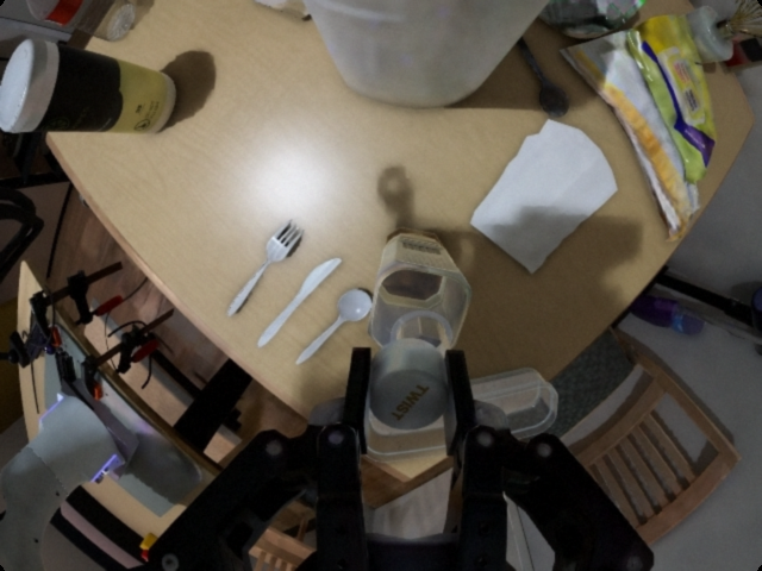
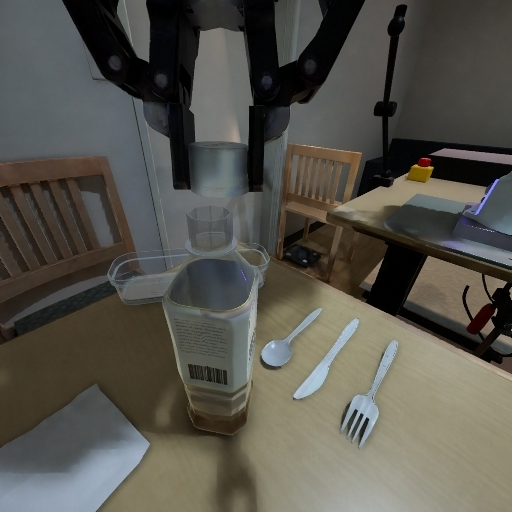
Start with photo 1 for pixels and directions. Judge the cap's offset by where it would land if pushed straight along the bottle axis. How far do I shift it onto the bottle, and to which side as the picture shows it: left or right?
7.3 mm to the right

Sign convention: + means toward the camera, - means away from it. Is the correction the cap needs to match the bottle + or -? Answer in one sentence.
The correction is -.
